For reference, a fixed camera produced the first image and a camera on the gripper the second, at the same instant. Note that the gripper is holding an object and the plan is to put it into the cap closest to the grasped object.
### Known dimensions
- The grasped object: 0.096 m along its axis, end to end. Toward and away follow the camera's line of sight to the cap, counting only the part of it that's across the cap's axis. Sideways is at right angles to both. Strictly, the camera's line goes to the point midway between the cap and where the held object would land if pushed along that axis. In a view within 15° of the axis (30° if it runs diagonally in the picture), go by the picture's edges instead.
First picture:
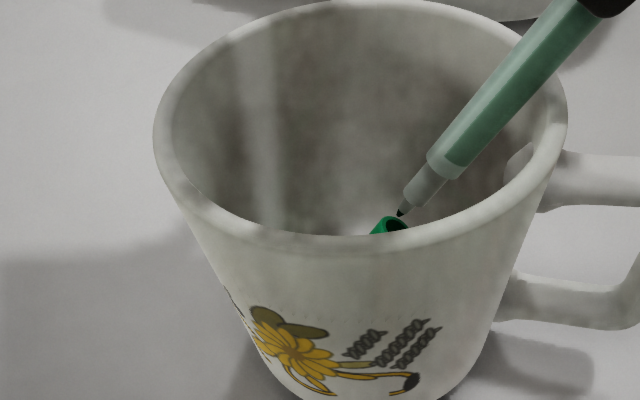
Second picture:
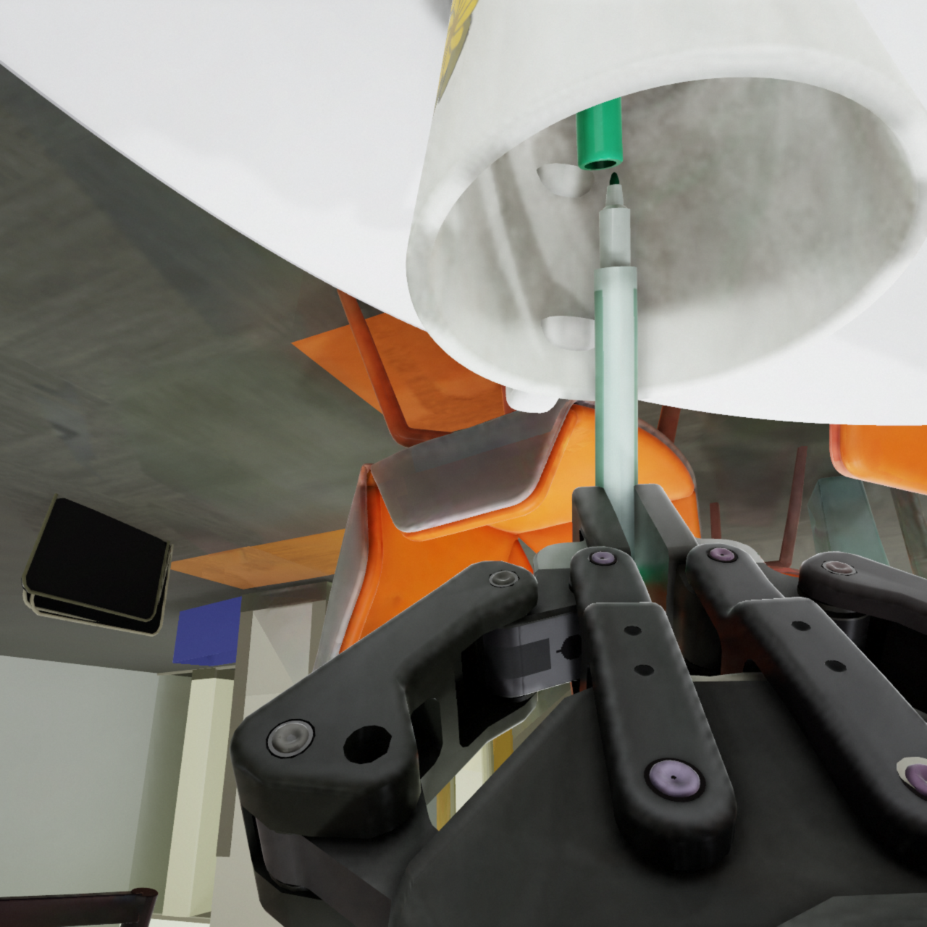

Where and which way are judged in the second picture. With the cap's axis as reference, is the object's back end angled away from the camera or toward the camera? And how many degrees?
1° toward
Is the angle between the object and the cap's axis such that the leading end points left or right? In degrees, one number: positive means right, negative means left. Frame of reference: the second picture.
1
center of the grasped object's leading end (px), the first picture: (397, 216)
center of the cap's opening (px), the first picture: (396, 229)
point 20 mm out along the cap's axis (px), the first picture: (439, 181)
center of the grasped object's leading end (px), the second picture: (614, 172)
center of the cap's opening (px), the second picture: (600, 164)
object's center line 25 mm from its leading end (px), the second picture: (615, 284)
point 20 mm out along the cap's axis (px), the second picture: (603, 254)
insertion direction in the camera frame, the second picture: [-0.07, -0.99, -0.16]
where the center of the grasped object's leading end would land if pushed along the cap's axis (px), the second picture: (614, 162)
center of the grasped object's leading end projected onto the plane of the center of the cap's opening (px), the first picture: (393, 220)
